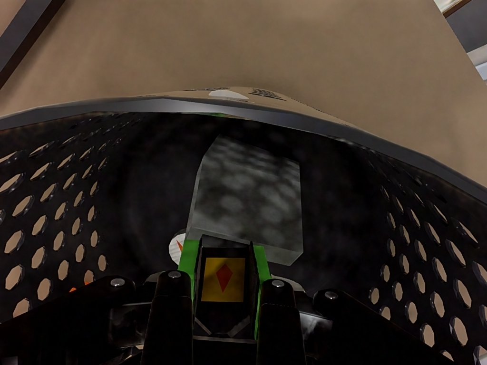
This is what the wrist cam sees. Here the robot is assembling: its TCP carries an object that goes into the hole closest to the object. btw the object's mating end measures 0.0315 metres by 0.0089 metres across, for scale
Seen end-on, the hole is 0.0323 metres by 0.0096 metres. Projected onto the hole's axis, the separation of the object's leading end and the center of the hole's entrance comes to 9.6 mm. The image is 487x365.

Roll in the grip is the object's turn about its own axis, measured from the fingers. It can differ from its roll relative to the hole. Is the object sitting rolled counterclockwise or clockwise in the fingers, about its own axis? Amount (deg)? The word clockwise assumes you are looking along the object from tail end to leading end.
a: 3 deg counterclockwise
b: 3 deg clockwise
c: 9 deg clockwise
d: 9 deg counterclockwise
d

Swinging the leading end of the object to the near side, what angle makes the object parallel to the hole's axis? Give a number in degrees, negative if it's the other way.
1

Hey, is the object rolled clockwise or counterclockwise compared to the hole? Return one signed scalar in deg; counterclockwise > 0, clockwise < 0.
22

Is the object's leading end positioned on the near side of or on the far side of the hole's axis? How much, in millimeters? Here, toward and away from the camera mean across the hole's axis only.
Near side, 10.3 mm
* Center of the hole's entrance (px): (229, 244)
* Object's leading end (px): (227, 251)
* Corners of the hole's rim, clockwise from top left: (202, 233), (260, 247), (254, 255), (198, 242)
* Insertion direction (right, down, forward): [0.06, -0.77, 0.64]
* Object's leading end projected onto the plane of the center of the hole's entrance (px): (229, 234)
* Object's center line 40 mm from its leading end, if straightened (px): (219, 332)
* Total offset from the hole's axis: 10.3 mm
